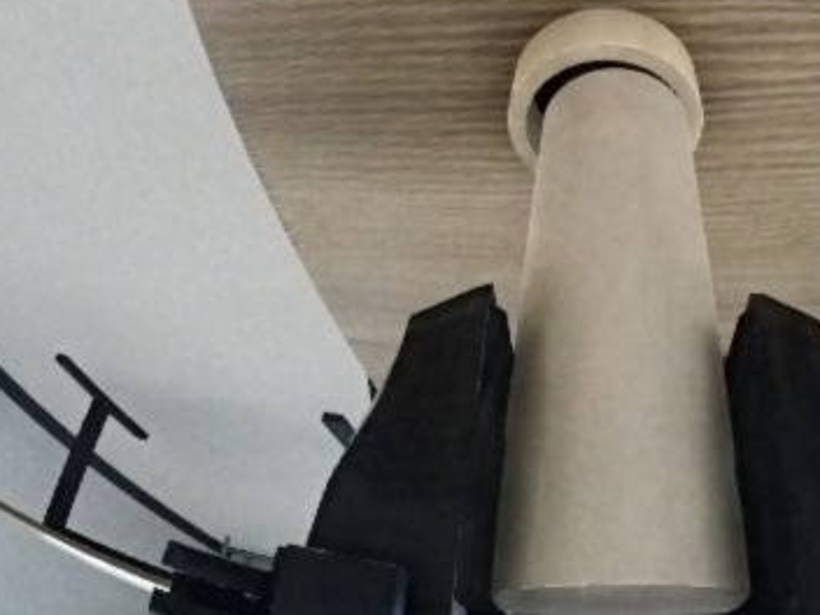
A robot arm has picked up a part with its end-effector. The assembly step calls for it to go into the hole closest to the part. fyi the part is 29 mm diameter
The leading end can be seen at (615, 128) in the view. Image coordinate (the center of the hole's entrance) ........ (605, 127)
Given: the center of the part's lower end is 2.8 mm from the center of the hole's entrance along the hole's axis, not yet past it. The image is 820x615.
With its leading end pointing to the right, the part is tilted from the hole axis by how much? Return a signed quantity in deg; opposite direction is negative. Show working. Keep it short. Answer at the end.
Leading end at (615, 128)
50 mm back along its center line: (617, 336)
If it were straight, that would be at (622, 340)
The difference has a component of 4.9 px to the left
At about 6.93 px/mm, that's 4.9 / 6.93 = 0.7 mm
Its tail end leans asin(0.7 / 50) = 1° that way, so its leading end points to the right
So: +1

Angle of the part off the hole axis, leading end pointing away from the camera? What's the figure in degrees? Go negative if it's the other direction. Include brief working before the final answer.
Leading end at (615, 128)
50 mm back along its center line: (617, 336)
If it were straight, that would be at (622, 340)
The difference has a component of 4.8 px nearer to the camera
At about 3.62 px/mm, that's 4.8 / 3.62 = 1.3 mm
Its tail end leans asin(1.3 / 50) = 1° that way, so its leading end points further from the camera
So: +1

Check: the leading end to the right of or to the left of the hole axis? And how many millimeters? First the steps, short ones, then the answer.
Leading end at (615, 128), hole at (605, 127)
Gap along the axis ≈ 2.8 mm
Pushed straight in, it lands at (615, 120)
Its miss has a component of 9.7 px to the right
Scale that way ≈ 4.84 px/mm
Offset = 9.7 / 4.84 = 2.0 mm
So: 2.0 mm right

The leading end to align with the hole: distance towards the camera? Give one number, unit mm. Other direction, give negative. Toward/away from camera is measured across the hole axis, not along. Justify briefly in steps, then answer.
Leading end at (615, 128), hole at (605, 127)
Gap along the axis ≈ 2.8 mm
Pushed straight in, it lands at (615, 120)
Its miss has a component of 7.2 px nearer to the camera
Scale that way ≈ 3.8 px/mm
Offset = 7.2 / 3.8 = 1.9 mm
So: -1.9
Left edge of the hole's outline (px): (526, 128)
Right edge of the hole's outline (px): (684, 125)
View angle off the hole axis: 39°
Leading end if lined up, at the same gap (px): (605, 136)
